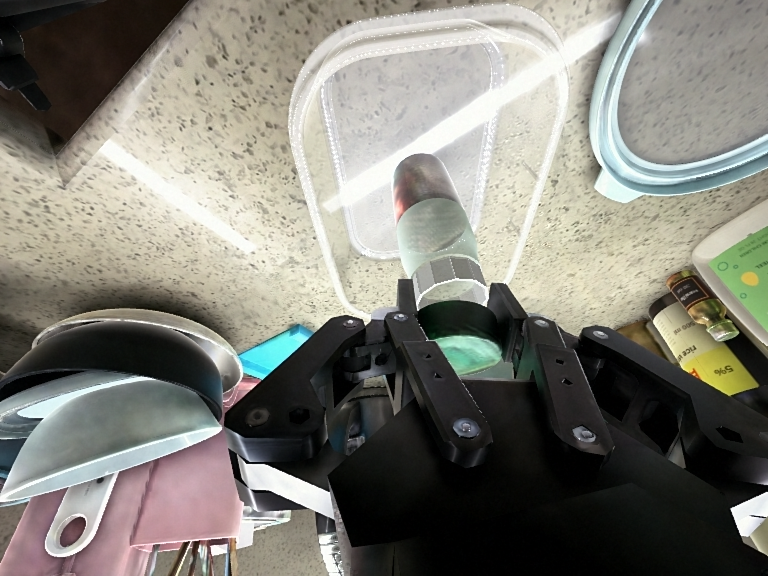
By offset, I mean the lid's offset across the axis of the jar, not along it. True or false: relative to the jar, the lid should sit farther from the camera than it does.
False
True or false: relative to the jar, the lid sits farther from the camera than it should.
True
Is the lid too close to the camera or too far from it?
Too far
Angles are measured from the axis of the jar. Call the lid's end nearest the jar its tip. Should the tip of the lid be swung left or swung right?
It should be swung left.
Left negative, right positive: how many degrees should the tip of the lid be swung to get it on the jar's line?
-8°
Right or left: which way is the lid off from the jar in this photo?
It's off to the left.
